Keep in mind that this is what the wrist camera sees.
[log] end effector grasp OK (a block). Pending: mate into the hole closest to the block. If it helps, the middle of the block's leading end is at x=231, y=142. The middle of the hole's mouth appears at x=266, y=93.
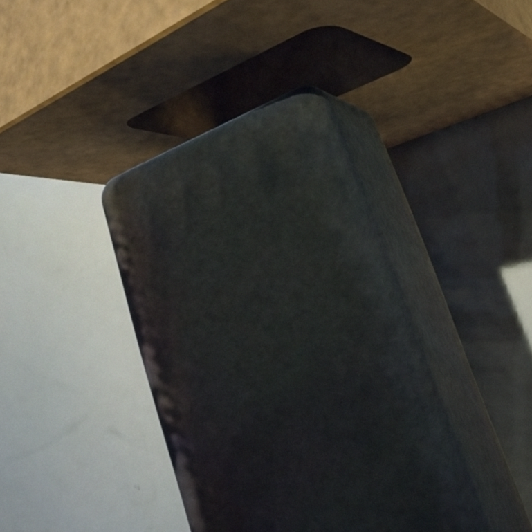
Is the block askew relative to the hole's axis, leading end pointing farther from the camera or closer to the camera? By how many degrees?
0.8° farther

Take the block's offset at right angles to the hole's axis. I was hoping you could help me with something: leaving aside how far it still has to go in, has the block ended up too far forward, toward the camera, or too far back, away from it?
back

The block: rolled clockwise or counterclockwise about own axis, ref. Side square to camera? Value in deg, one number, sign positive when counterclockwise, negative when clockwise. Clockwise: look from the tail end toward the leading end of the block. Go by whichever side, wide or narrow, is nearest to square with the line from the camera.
+25.4

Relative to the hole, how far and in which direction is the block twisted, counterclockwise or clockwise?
It's twisted 10.9° clockwise.

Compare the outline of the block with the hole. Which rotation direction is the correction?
Counterclockwise
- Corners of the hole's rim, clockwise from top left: x=117, y=125, x=327, y=17, x=420, y=60, x=224, y=145
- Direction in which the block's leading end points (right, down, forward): [-0.30, -0.92, 0.27]
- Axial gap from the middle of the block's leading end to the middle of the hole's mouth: 7.6 mm
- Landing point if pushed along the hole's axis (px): x=225, y=106
